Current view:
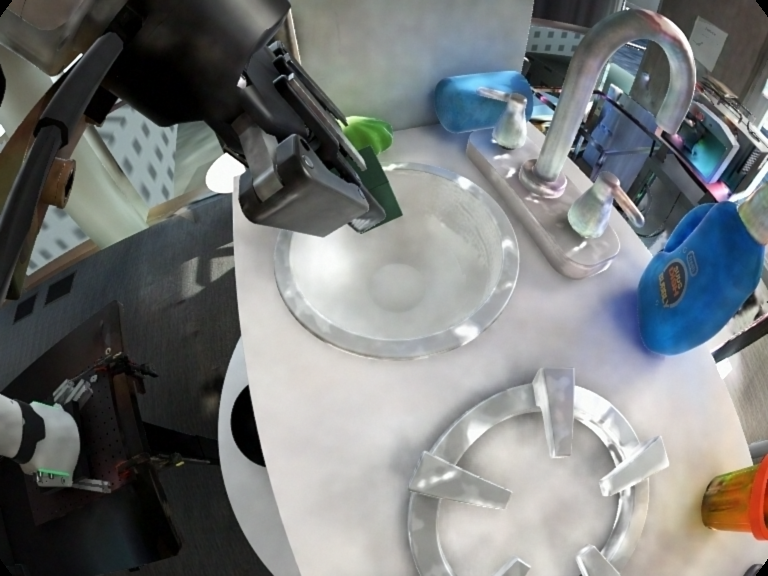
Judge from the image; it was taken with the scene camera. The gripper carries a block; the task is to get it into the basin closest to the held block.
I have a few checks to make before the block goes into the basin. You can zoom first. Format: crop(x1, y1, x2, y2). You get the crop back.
crop(210, 40, 610, 440)
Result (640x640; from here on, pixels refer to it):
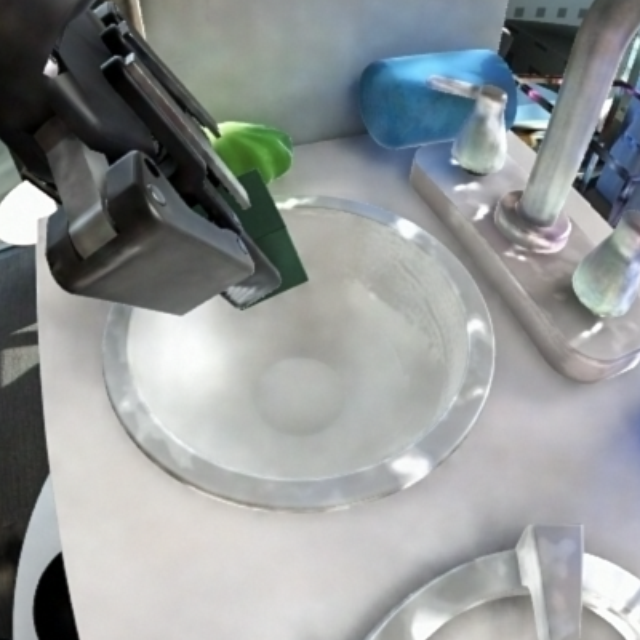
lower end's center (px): x=262, y=264
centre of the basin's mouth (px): x=297, y=314
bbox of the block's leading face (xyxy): [219, 221, 310, 312]
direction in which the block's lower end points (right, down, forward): [0.28, 0.35, 0.89]
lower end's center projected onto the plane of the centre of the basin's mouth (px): x=263, y=276
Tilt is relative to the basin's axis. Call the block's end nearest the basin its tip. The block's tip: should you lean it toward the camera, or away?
toward
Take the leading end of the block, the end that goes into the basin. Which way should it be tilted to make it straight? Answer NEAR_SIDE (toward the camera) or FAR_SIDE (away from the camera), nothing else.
NEAR_SIDE
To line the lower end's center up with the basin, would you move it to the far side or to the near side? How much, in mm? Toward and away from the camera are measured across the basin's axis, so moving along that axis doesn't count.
near side, 23.0 mm
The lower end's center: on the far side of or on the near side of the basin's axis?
far side
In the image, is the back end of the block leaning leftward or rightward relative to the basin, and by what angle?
Leftward, 14°
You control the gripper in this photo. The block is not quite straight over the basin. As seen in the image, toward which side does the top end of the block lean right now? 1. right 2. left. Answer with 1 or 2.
2
